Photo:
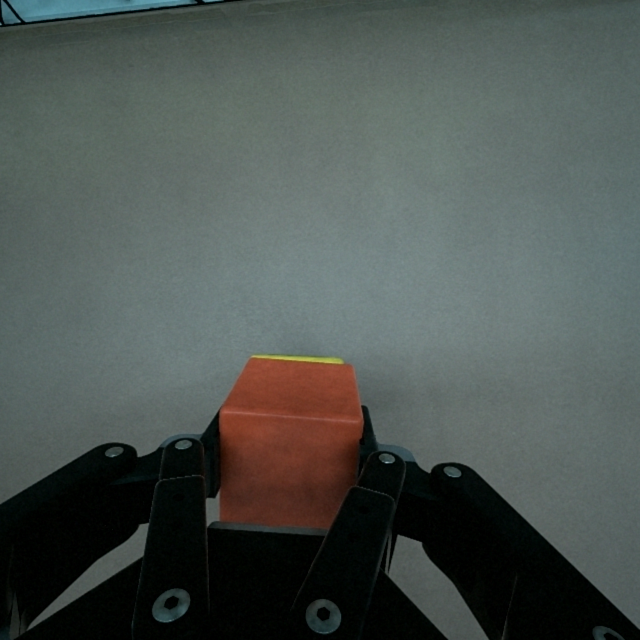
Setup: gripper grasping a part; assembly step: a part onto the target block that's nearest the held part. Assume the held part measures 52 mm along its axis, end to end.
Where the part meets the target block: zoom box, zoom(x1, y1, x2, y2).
zoom(200, 310, 410, 520)
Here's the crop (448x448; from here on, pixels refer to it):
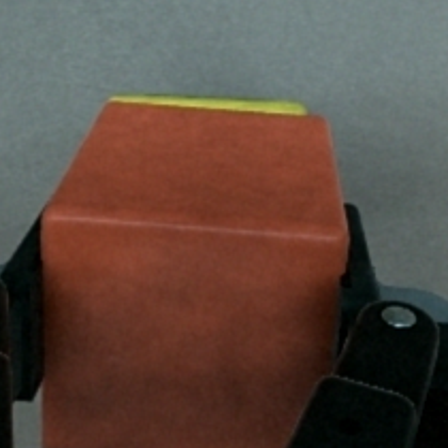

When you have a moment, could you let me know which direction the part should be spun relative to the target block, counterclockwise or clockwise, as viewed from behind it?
Counterclockwise

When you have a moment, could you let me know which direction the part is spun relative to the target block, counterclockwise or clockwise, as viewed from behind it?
Clockwise

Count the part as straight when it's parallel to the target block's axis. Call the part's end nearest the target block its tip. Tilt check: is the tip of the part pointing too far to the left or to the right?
right

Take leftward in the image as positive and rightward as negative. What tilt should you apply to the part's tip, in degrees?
2.0°

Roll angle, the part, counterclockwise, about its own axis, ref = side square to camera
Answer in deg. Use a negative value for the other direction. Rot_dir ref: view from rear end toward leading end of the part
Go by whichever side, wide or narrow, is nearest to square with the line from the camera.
4.7

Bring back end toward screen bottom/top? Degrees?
Toward screen top, 19.9°

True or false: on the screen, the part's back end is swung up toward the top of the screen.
False
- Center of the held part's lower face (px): (210,208)
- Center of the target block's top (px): (202,198)
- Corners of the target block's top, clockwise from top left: (106,96), (306,104), (299,301), (95,294)
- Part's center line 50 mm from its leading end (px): (188,351)
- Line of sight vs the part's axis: 28.5°
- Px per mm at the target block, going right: 4.0
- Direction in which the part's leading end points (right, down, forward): [0.02, -0.25, 0.97]

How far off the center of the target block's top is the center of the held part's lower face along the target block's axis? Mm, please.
Unclear from nearly end-on: about 1 to 22 mm. A side view would settle it.
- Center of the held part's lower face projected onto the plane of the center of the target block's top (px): (212,200)
